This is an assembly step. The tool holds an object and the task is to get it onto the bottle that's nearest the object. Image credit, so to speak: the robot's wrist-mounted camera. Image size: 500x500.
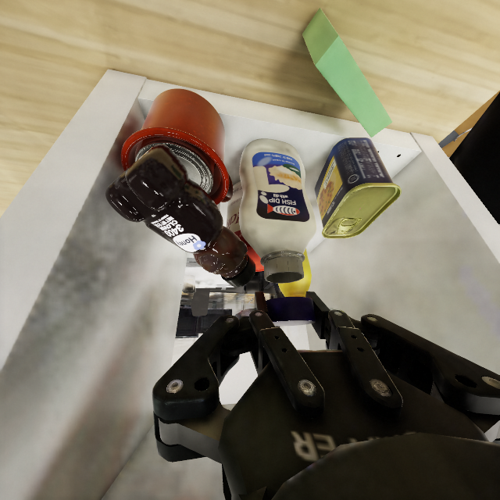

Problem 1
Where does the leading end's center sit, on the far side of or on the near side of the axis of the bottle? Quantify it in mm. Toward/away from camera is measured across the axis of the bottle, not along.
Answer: Unclear from this view: probably between 12.0 mm to the near side and 1.0 mm to the far side. I'd look again from closer, or from another side.
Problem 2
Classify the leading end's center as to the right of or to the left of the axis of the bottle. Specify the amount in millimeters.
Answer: 0.4 mm right
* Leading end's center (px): [287, 301]
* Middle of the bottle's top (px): [284, 278]
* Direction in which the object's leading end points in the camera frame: [-0.01, -0.89, 0.47]
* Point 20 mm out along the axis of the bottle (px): [286, 300]
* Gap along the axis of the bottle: 21.2 mm
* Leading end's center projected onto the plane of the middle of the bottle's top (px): [284, 277]
